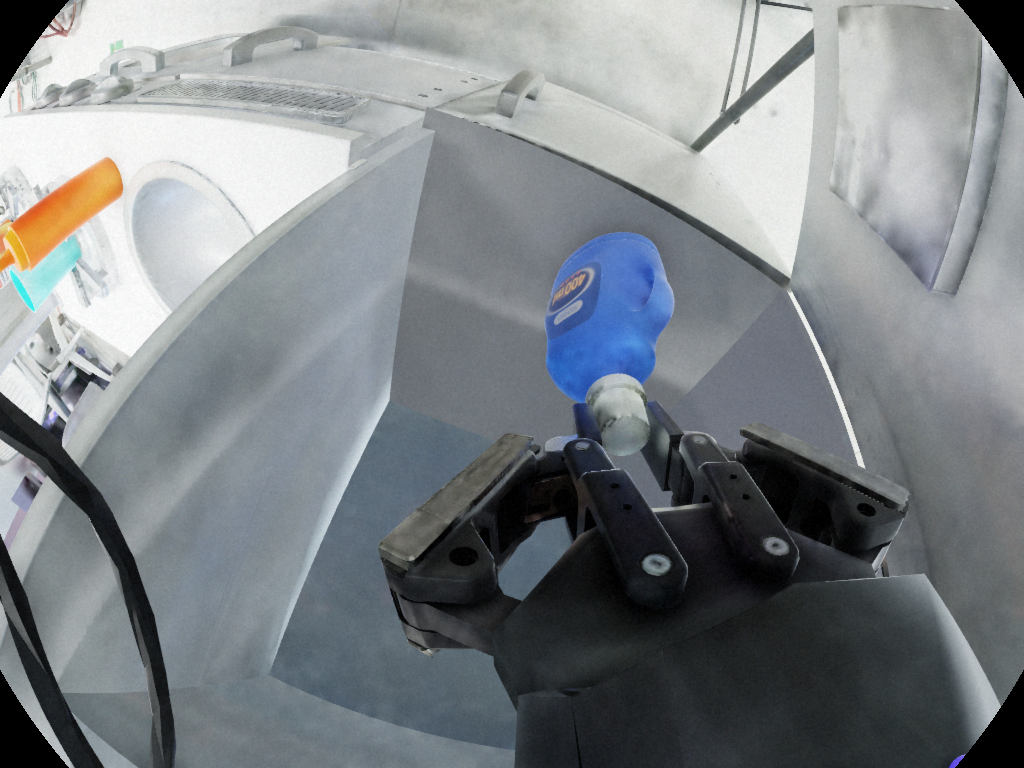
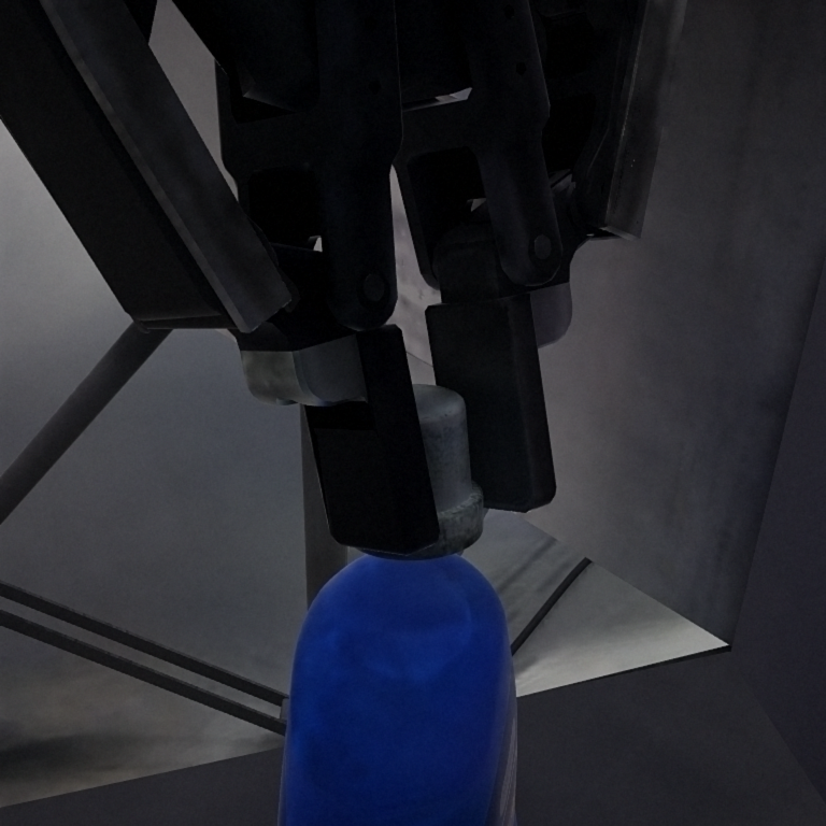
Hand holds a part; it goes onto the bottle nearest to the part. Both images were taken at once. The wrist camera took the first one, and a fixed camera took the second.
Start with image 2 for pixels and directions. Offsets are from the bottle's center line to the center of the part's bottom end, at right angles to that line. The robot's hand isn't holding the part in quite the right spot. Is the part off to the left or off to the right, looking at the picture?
It's off to the right.
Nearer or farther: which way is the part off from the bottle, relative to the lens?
Farther
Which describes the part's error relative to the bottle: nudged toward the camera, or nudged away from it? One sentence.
It's nudged away from the camera.
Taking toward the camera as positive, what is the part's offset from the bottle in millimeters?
-6.9 mm
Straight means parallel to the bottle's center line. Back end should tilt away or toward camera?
toward
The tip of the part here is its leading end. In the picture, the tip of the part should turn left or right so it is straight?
left
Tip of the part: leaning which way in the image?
Right
